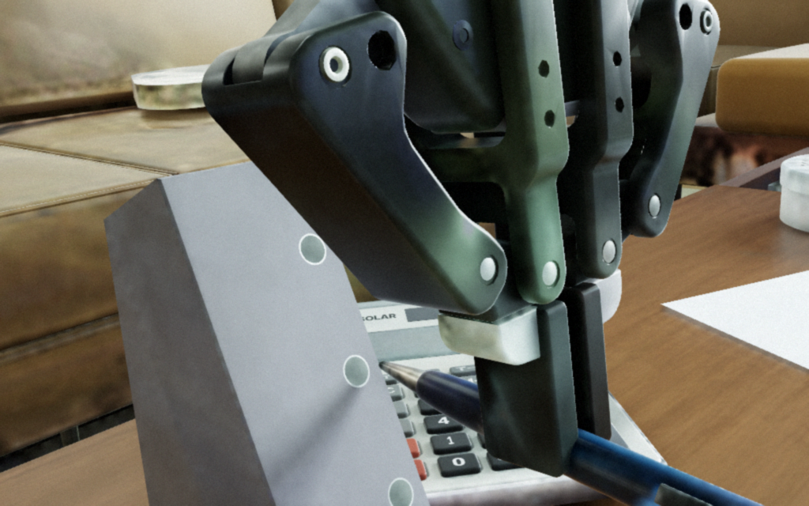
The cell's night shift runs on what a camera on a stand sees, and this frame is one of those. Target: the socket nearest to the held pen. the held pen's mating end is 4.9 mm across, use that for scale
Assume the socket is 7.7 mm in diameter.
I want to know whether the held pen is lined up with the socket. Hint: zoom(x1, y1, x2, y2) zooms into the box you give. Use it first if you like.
zoom(290, 280, 470, 460)
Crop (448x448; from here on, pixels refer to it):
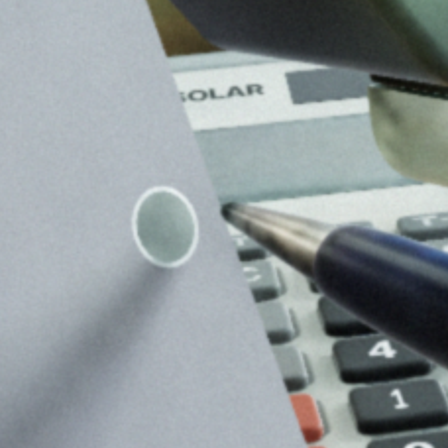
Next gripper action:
Tilt the held pen's rear end 27.5 degrees toward the top of the picture, pivoting on its leading end. Move the held pen 6 mm nearer to the camera. Then guide it straight in.
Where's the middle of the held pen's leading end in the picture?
(224, 208)
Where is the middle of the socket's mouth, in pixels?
(165, 226)
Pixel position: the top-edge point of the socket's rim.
(156, 191)
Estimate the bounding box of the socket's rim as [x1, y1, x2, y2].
[136, 191, 194, 262]
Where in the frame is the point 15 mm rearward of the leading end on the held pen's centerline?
(322, 252)
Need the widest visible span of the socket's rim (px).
72
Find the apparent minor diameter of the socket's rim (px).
57
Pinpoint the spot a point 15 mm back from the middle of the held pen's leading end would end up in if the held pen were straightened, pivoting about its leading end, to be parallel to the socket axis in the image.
(313, 184)
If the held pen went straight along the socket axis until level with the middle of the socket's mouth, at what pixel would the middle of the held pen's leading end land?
(210, 212)
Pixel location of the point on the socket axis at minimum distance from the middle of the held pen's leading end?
(179, 222)
